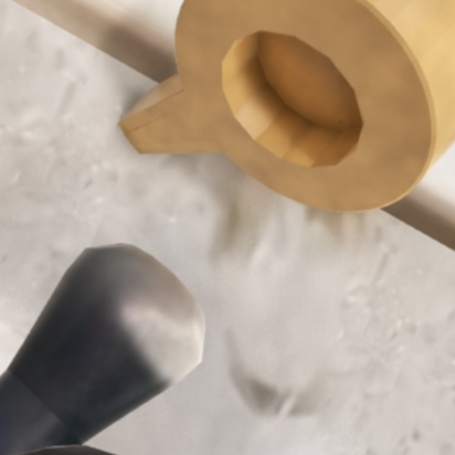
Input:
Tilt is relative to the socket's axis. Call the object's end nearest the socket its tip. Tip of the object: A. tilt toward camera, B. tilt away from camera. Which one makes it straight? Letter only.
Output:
B
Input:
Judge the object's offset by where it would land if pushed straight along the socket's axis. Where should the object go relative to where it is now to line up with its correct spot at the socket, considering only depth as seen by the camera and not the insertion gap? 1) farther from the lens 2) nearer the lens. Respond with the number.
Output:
2
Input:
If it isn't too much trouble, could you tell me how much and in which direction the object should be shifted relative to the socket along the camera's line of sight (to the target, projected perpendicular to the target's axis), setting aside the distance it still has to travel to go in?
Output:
3 mm toward the camera
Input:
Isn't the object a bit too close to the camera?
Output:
No
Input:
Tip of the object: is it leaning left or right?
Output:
Right.
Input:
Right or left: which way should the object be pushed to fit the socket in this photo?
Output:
It should be pushed to the left.
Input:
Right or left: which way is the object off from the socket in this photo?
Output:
It's off to the right.
